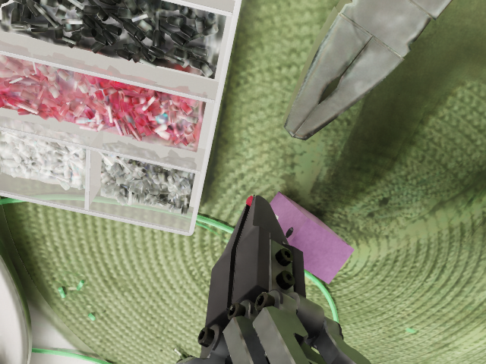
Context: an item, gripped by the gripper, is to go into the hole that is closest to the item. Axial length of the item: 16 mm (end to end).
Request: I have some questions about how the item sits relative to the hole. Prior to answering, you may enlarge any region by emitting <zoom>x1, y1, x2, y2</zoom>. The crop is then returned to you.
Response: <zoom>220, 150, 320, 250</zoom>
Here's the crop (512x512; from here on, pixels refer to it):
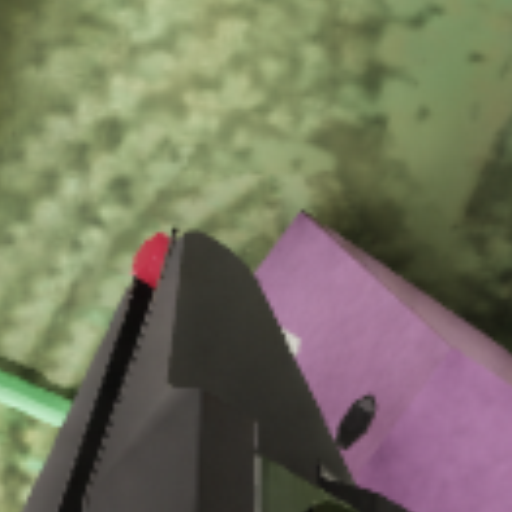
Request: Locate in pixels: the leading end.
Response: (291, 353)
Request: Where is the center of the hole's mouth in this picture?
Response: (355, 421)
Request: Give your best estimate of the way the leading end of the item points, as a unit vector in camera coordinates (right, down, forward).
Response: [0.78, 0.55, 0.29]
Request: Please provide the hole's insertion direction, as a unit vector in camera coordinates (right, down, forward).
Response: [0.79, 0.54, 0.30]
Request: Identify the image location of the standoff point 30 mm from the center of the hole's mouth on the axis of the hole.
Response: (76, 237)
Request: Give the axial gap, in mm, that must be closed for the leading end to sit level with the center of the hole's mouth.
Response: 10.2 mm
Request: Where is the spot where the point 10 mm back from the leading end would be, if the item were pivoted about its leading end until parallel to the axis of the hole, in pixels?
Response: (196, 290)
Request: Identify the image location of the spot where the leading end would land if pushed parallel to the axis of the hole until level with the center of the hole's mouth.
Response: (385, 415)
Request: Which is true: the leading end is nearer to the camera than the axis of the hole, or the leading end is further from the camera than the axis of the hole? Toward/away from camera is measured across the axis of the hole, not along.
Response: nearer
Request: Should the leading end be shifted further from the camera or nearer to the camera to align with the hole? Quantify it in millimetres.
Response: 4.2 mm further
